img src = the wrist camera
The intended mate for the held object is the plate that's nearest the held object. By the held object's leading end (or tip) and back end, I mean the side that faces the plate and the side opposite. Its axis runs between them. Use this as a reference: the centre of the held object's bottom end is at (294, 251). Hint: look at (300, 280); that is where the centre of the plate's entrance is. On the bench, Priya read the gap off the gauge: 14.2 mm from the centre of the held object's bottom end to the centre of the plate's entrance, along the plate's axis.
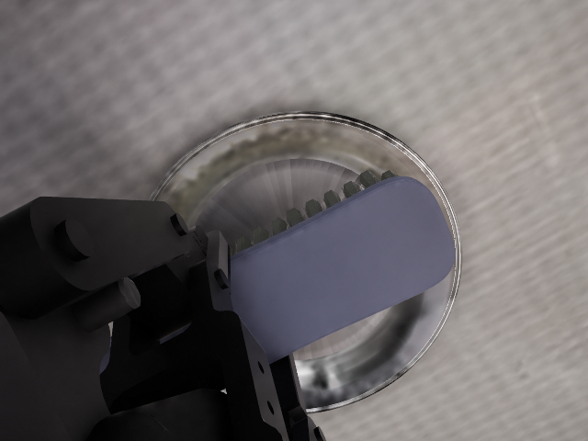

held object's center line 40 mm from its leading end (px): (305, 306)
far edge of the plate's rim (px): (328, 405)
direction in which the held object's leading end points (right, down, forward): [-0.09, -0.33, 0.94]
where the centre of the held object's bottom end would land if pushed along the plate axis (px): (290, 237)
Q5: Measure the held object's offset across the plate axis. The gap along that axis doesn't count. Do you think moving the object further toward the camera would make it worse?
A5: Yes
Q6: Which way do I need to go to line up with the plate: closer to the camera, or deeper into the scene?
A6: Deeper into the scene.
